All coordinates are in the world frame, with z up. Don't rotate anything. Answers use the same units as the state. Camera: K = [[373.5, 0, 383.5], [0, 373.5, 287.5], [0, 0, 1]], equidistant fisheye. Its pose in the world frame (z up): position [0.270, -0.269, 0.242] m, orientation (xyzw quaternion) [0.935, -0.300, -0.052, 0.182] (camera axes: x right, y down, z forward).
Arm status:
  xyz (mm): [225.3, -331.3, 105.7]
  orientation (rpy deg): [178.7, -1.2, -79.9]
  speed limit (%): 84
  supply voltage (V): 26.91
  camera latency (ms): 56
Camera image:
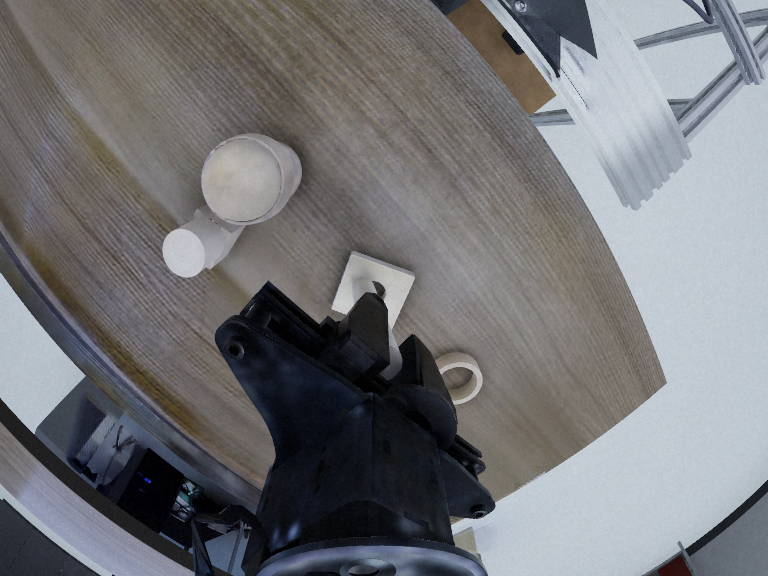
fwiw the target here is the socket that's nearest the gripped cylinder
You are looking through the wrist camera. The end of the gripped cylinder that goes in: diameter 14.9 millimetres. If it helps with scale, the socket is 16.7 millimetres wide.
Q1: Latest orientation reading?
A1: [178.7, -1.2, -79.9]
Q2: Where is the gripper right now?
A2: [225.3, -331.3, 105.7]
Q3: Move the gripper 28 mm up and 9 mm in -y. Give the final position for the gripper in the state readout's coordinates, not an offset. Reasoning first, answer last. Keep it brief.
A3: Now at [225.3, -331.3, 105.7]
Move by [0.0, -9.0, 28.0]
x: 225.3 + 0.0 = 225.3
y: -331.3 - 9.0 = -340.3
z: 105.7 + 28.0 = 133.7
Answer: [225.3, -340.3, 133.7]
